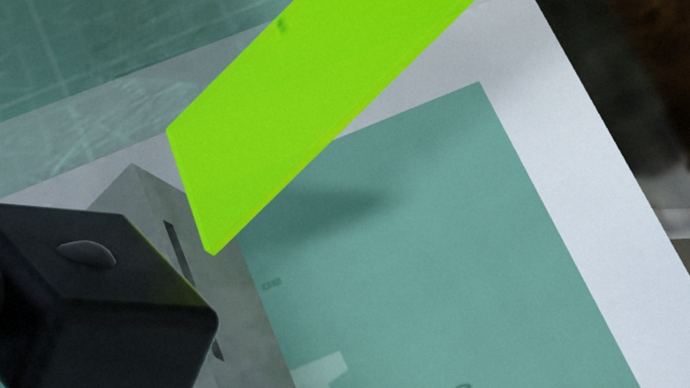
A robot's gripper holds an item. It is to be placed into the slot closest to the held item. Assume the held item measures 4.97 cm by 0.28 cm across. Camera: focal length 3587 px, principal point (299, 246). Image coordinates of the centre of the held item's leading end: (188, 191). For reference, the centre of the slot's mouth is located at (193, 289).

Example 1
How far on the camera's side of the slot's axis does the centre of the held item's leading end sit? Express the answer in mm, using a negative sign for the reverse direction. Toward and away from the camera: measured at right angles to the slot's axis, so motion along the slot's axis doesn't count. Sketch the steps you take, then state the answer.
Leading end at (188, 191), slot at (193, 289)
Gap along the axis ≈ 8.5 mm
Pushed straight in, it lands at (164, 215)
Its miss has a component of 32.6 px away from the camera
Scale that way ≈ 1.51 px/mm
Offset = 32.6 / 1.51 = 21.6 mm
Final answer: -21.6
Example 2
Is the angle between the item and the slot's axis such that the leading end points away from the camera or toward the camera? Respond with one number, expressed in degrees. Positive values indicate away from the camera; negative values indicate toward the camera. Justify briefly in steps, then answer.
If it were straight, the item would be seen about 70° from end-on
It's seen about 70° from end-on
Its back end leans 70 - 70 = 0°
Final answer: 0
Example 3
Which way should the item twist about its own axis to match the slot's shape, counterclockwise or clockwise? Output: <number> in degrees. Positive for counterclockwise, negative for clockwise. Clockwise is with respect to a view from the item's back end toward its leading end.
4
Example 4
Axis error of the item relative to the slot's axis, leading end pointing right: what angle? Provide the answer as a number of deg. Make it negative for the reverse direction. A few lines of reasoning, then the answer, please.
Leading end at (188, 191)
50 mm back along its center line: (330, 50)
If it were straight, that would be at (328, 49)
The difference has a component of 2.6 px right
At about 4.26 px/mm, that's 2.6 / 4.26 = 0.6 mm
Its back end leans asin(0.6 / 50) = 1° that way, so its leading end points left
Final answer: -1
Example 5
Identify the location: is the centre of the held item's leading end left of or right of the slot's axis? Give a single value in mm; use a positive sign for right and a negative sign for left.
-17.0
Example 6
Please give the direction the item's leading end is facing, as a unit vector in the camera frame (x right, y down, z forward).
[-0.68, 0.66, 0.32]
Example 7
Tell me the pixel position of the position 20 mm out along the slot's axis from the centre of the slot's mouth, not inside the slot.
(249, 232)
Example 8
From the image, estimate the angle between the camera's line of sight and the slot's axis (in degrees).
69
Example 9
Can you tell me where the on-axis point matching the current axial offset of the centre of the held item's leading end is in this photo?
(216, 265)
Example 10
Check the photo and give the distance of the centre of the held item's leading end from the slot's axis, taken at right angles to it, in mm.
27.5
